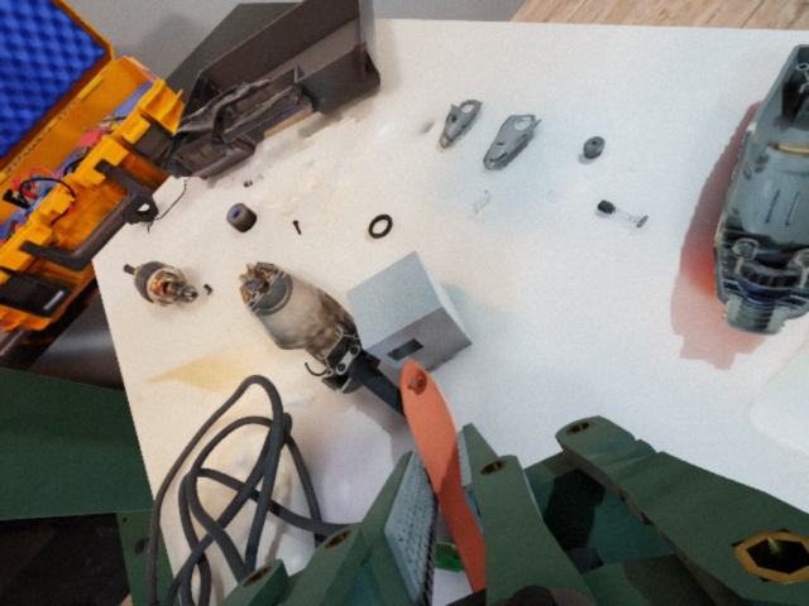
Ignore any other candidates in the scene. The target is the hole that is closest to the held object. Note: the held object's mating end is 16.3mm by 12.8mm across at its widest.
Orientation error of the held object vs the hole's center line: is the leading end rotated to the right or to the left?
right
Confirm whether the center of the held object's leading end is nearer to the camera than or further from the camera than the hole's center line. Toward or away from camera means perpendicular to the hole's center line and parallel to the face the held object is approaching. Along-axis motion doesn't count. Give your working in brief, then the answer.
Leading end at [411, 365], hole at [405, 350]
Gap along the axis ≈ 7.6 mm
Pushed straight in, it lands at [407, 353]
Its miss has a component of 3.3 px further from the camera
Scale that way ≈ 0.82 px/mm
Offset = 3.3 / 0.82 = 4.0 mm
Answer: further
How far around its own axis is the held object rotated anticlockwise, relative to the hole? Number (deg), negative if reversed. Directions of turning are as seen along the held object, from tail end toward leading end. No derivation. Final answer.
-8
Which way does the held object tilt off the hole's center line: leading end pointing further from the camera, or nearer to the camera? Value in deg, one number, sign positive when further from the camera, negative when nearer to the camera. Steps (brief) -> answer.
If it were straight, the held object would be seen about 66° from end-on
It's seen about 53° from end-on
Its tail end leans 66 - 53 = 13° nearer to the camera, so its leading end points further from the camera
Answer: 13
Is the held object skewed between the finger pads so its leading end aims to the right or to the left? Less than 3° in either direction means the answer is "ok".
ok
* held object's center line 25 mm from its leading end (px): [424, 404]
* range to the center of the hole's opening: 18.9 cm
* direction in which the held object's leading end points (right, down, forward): [-0.23, -0.64, 0.73]
